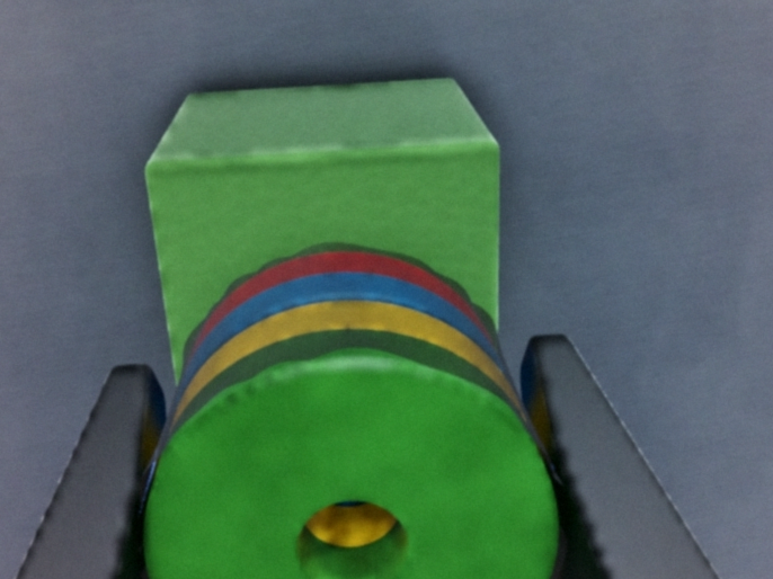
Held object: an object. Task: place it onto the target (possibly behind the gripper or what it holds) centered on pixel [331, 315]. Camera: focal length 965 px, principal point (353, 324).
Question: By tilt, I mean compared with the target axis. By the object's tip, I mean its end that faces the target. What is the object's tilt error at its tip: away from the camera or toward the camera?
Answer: The tip is off by 2° away from the camera.
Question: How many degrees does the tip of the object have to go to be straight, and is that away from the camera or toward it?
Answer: 2°, toward the camera
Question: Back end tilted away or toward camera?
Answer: toward
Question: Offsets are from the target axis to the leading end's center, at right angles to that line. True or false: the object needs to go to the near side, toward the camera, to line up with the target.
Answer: False
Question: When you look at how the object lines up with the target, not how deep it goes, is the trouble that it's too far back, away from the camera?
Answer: No
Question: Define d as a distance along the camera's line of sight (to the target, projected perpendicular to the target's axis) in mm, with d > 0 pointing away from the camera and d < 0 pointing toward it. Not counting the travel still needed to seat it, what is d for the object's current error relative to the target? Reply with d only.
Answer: -10.2
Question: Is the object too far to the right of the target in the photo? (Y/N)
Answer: Y
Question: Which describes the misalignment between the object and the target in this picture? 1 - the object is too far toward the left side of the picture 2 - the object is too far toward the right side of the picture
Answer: 2
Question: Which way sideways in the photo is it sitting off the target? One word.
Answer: right
